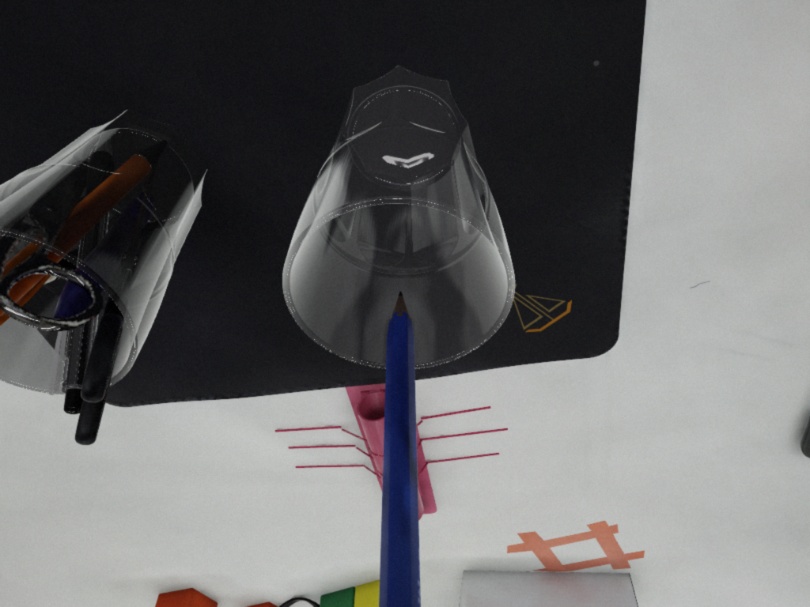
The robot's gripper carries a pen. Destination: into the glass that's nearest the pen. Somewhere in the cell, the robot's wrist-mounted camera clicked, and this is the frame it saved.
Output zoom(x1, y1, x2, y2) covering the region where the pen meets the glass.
zoom(200, 50, 590, 440)
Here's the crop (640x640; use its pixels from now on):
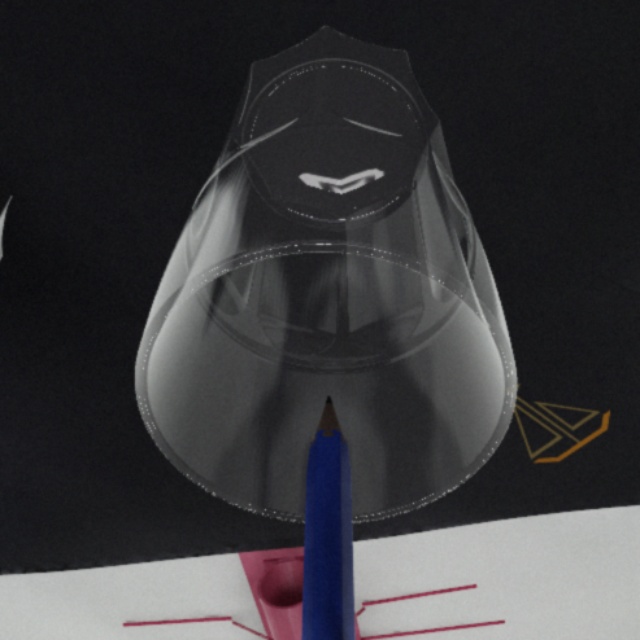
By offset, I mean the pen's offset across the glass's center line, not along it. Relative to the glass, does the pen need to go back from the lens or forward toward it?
Back from the lens, 6 mm.
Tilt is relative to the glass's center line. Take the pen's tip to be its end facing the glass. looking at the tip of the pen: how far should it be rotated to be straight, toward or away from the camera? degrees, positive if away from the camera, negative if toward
-7°
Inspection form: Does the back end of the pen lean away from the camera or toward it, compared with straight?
The back end leans 7° toward the camera.
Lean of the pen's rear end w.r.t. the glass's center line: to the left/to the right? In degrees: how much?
1° right
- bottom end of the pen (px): [329, 396]
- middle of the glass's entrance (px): [325, 403]
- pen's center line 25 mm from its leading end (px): [328, 478]
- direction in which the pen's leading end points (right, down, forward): [0.00, -0.60, 0.80]
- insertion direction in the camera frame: [0.02, -0.69, 0.73]
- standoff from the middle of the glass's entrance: 4 mm
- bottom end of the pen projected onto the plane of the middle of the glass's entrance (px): [329, 382]
